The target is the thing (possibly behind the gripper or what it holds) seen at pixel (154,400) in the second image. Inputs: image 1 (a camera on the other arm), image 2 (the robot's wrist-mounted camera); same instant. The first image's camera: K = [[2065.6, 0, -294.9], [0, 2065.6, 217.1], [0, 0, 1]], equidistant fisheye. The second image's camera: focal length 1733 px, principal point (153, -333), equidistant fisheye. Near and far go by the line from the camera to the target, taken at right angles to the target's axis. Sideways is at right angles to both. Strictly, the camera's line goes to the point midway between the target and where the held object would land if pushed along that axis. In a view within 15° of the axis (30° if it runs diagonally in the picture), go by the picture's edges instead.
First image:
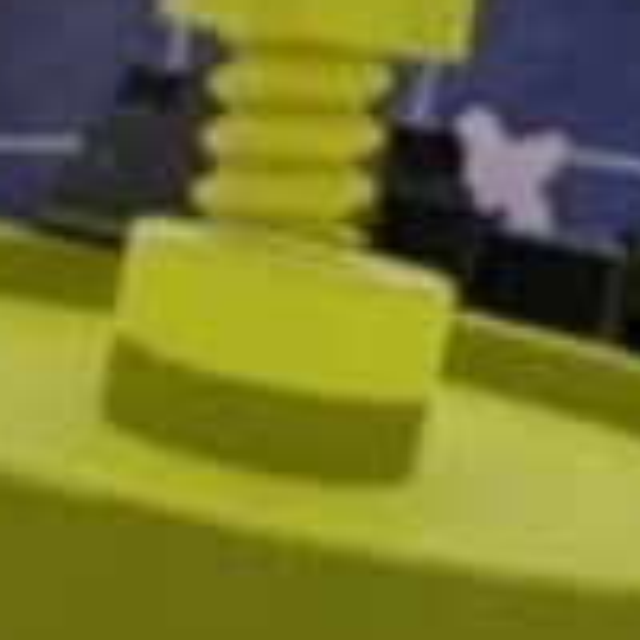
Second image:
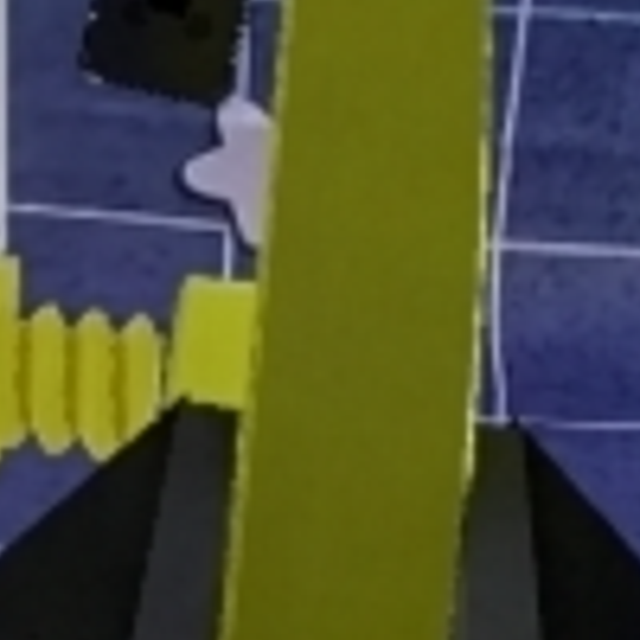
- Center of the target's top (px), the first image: (284, 228)
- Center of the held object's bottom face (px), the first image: (294, 252)
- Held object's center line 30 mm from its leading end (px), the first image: (246, 485)
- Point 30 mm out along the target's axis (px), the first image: (242, 464)
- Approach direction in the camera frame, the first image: [0.14, -0.98, -0.10]
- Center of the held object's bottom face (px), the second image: (172, 413)
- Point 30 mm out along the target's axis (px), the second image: (360, 420)
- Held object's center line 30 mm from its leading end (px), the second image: (378, 430)
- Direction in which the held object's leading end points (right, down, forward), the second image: [-0.99, -0.06, 0.11]
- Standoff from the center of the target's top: 3 mm
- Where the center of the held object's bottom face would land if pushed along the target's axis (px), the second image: (153, 411)
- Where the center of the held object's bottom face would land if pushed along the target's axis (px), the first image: (298, 230)
